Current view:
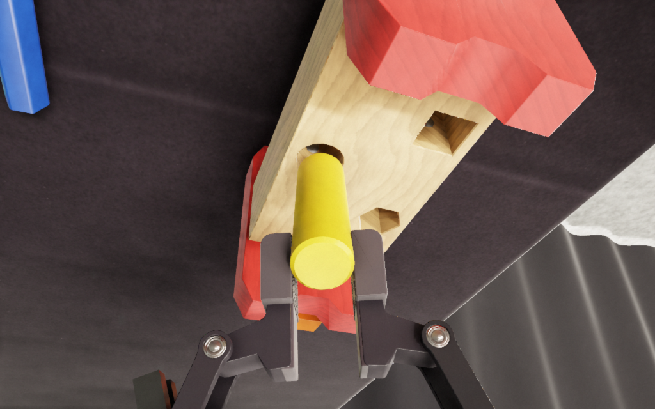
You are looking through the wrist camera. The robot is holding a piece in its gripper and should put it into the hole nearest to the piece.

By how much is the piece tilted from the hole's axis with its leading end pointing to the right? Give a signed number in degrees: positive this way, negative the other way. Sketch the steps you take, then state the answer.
Leading end at (320, 173)
50 mm back along its center line: (322, 257)
If it were straight, that would be at (323, 309)
The difference has a component of 0.3 px to the left
At about 3.84 px/mm, that's 0.3 / 3.84 = 0.1 mm
Its tail end leans asin(0.1 / 50) = 0° that way
Final answer: 0

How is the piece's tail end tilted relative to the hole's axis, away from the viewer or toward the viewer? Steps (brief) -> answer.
If it were straight, the piece would be seen about 48° from end-on
It's seen about 24° from end-on
Its tail end leans 48 - 24 = 24° toward the viewer, so its leading end points away from the viewer
Final answer: toward
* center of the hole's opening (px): (319, 161)
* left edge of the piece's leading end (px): (297, 174)
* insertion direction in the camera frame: [-0.02, -0.78, 0.62]
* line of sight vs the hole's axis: 47°
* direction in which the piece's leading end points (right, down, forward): [-0.02, -0.47, 0.88]
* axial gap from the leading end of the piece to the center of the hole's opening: 5.8 mm
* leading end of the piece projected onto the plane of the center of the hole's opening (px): (320, 161)
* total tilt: 24°
